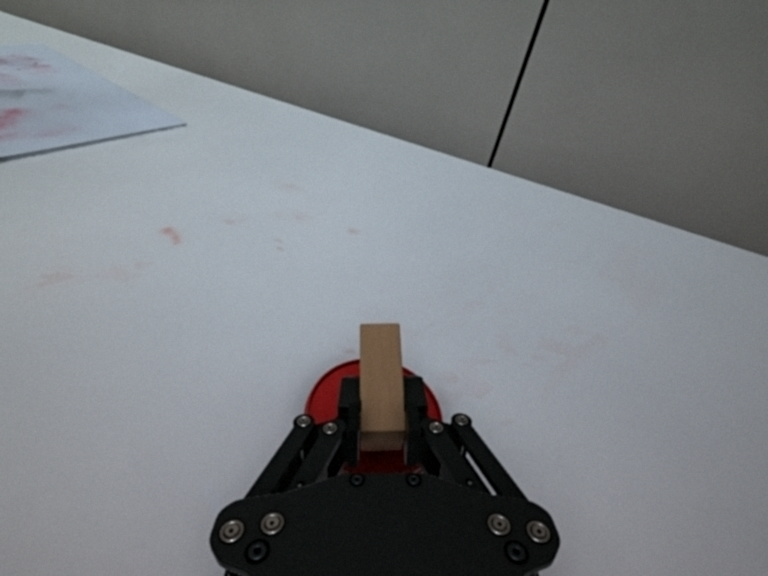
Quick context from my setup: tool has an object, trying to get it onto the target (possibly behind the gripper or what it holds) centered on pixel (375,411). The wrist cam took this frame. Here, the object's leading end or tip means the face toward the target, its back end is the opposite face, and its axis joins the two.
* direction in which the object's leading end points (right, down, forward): [-0.03, 0.55, 0.83]
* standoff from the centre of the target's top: 9.2 mm
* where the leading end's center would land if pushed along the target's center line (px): (376, 410)
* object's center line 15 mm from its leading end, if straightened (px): (385, 377)

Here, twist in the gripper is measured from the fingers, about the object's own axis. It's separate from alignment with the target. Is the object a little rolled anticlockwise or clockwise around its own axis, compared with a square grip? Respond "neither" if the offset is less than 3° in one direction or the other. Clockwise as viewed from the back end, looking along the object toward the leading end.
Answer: neither

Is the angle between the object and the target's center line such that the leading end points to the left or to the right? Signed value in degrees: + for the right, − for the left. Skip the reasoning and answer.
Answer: 4

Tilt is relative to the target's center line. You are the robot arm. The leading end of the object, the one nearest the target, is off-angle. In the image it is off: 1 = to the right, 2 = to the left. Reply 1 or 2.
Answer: 1

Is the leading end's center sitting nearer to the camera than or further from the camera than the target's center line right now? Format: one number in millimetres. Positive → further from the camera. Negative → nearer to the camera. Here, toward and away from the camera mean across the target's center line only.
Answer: 0.7

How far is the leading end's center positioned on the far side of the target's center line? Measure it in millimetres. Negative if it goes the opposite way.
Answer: 0.7

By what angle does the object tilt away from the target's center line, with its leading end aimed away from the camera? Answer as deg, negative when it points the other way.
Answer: 18

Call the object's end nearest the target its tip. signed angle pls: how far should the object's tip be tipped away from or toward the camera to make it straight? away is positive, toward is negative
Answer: -18°
